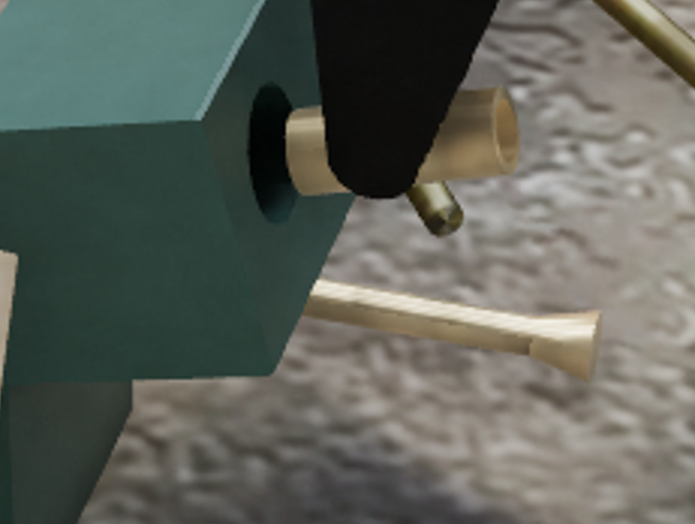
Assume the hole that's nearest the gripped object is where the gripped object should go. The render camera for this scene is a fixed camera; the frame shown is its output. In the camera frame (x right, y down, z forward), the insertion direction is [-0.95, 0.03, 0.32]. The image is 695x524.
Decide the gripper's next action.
Tilt the gripped object's tail end 3° down in the image, pivoting on its leading end. Then push it straight in.

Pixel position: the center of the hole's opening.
[274, 154]

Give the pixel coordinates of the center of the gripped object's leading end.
[301, 152]

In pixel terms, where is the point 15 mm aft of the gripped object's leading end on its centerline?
[448, 136]

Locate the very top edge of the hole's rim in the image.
[270, 81]

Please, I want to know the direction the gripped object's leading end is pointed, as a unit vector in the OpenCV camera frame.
[-0.94, 0.08, 0.33]

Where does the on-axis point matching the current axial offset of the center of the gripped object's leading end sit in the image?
[300, 152]

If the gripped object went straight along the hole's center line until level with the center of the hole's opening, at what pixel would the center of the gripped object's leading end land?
[275, 153]

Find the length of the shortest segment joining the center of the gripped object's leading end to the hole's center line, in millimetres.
0 mm

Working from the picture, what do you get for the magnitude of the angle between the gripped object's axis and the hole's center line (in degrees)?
3°
